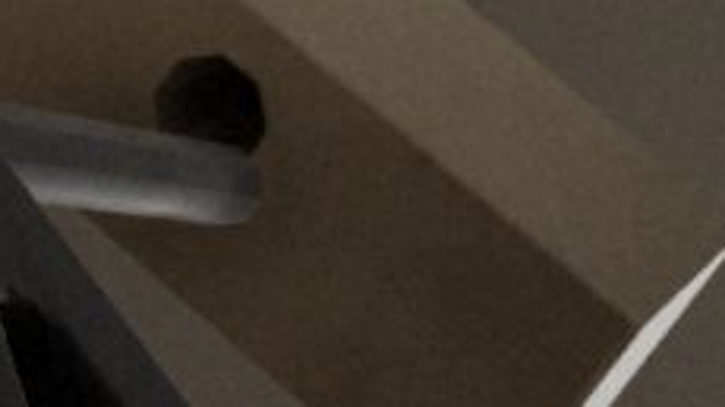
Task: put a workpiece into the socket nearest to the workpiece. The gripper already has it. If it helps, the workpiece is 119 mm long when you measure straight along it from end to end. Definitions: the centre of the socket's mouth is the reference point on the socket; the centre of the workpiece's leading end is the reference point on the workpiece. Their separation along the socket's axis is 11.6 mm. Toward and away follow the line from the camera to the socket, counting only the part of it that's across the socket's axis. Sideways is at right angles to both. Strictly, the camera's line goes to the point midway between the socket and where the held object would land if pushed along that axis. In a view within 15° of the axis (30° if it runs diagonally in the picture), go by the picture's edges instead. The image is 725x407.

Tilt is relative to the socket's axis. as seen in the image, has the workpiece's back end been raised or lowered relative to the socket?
it's been raised.

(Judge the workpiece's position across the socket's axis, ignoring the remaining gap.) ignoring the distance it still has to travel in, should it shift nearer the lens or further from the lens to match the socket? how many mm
further from the lens, 4.6 mm
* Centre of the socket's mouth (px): (209, 114)
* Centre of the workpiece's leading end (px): (230, 186)
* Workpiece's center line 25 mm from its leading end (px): (61, 159)
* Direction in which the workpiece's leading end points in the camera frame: [0.41, 0.19, 0.89]
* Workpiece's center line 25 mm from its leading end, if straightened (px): (67, 268)
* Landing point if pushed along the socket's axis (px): (293, 154)
